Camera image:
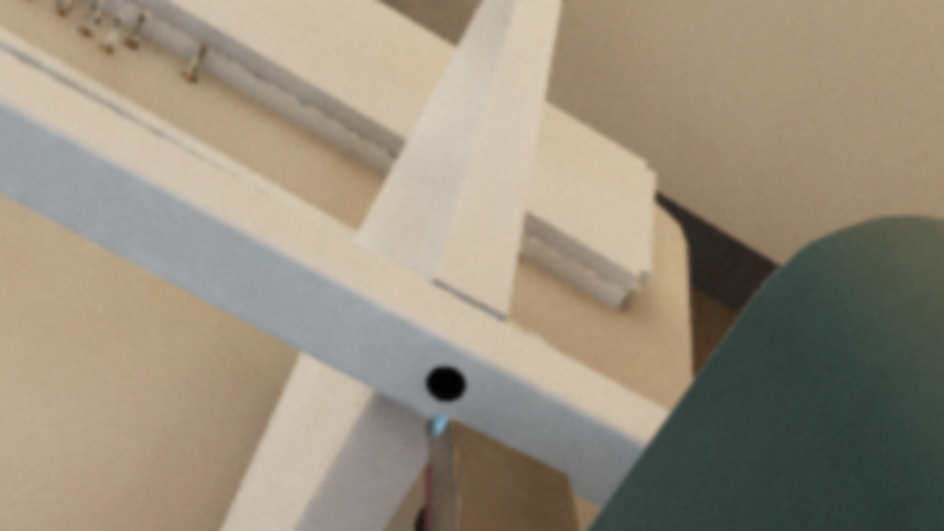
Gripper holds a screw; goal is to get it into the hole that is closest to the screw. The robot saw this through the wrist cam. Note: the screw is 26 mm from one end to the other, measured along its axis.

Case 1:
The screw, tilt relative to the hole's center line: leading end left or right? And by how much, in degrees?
Can't tell exactly from this view: somewhere between 48° left and 5° left. A closer look or another angle would help.
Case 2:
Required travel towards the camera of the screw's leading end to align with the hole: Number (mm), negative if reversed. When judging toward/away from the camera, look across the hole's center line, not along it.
-2.9
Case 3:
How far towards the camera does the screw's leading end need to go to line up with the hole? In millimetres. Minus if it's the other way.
-2.9
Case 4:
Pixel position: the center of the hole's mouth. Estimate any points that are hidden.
[446, 384]
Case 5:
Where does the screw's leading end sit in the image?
[442, 426]
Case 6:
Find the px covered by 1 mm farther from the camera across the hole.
5.5
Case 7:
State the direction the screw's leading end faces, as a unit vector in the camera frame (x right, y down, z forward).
[-0.08, -0.48, 0.88]
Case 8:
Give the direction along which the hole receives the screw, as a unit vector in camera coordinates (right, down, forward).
[0.10, -0.47, 0.88]
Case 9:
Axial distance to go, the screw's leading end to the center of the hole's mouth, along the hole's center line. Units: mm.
17.4 mm
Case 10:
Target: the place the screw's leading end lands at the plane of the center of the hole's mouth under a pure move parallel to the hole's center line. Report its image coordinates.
[455, 369]
